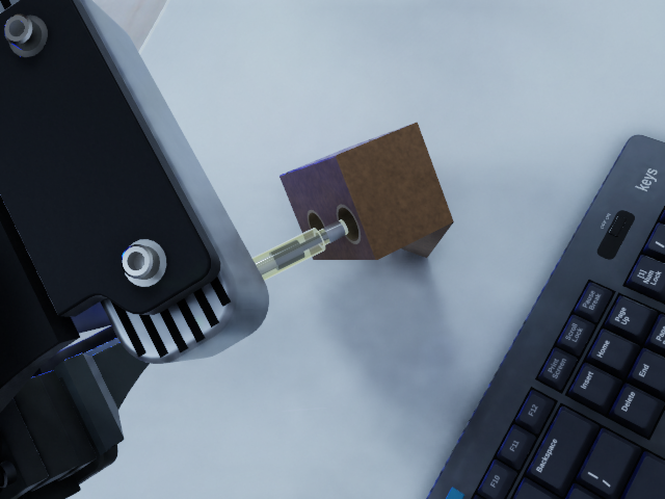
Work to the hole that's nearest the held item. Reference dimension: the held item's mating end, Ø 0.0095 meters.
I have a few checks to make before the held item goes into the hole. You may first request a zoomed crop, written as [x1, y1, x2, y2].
[280, 160, 390, 270]
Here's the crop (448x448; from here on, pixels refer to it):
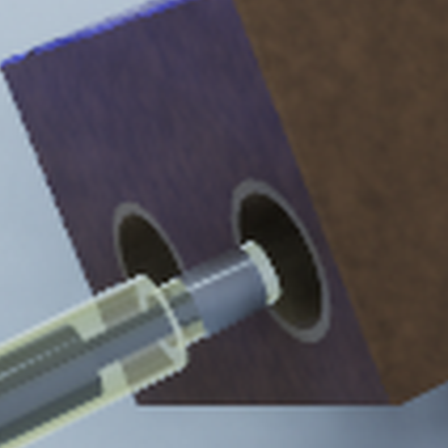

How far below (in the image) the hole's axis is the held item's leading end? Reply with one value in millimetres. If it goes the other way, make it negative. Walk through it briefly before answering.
Leading end at (263, 270), hole at (279, 261)
Gap along the axis ≈ 2.1 mm
Pushed straight in, it lands at (281, 262)
Its miss has a component of 1.3 px down in the image
Scale that way ≈ 10.41 px/mm
Offset = 1.3 / 10.41 = 0.1 mm
Answer: 0.1

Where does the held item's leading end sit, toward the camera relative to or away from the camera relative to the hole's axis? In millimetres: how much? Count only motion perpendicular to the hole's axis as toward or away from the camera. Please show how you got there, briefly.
Leading end at (263, 270), hole at (279, 261)
Gap along the axis ≈ 2.1 mm
Pushed straight in, it lands at (281, 262)
Its miss has a component of 0.8 px toward the camera
Scale that way ≈ 4.35 px/mm
Offset = 0.8 / 4.35 = 0.2 mm
Answer: Toward, 0.2 mm

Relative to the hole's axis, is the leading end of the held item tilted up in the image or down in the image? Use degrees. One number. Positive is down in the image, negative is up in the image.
-1

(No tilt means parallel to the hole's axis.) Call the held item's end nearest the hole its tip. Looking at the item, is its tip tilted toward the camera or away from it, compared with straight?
toward

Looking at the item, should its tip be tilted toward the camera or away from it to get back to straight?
away
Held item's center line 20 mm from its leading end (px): (81, 360)
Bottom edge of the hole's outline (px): (311, 329)
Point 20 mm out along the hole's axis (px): (102, 343)
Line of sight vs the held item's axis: 72°
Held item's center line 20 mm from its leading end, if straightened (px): (85, 352)
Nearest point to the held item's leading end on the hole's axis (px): (262, 269)
